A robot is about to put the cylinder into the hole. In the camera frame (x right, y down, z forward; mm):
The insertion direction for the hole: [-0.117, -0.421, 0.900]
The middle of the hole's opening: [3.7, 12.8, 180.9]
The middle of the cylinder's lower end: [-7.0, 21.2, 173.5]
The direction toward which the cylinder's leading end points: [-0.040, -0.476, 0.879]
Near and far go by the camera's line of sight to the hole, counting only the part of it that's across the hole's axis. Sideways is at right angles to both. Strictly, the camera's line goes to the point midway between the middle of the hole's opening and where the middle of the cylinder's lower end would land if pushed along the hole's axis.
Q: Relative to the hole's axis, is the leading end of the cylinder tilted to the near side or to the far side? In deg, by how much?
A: Near side, 3°
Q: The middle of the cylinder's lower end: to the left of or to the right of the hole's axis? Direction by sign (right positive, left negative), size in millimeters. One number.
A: -12.5
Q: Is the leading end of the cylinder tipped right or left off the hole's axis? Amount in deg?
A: Right, 5°
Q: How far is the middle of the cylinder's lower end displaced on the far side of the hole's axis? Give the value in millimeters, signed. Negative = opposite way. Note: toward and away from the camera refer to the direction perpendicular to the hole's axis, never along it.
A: +2.3
